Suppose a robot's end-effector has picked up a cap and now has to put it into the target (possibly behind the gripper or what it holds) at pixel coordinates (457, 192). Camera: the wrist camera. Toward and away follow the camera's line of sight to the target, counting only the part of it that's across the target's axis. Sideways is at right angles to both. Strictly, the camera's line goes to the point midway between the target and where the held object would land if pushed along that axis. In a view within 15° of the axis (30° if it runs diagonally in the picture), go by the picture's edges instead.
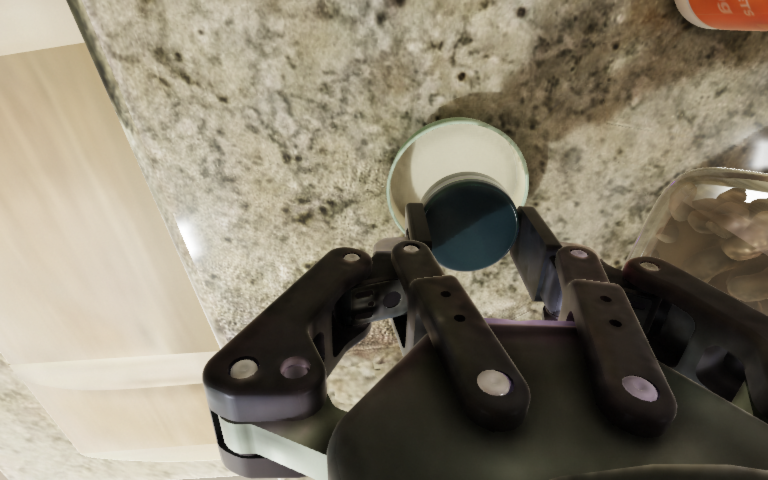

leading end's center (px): (464, 216)
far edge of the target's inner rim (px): (475, 247)
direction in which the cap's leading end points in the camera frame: [0.05, -0.47, 0.88]
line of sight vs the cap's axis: 25.7 degrees
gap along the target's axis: 0.0399 m
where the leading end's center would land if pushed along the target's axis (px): (453, 183)
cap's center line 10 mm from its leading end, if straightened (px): (467, 227)

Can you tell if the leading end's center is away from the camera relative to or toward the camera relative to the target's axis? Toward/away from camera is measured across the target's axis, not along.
toward

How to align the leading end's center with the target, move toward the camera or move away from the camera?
away

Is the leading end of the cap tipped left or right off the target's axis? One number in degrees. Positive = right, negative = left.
0.7
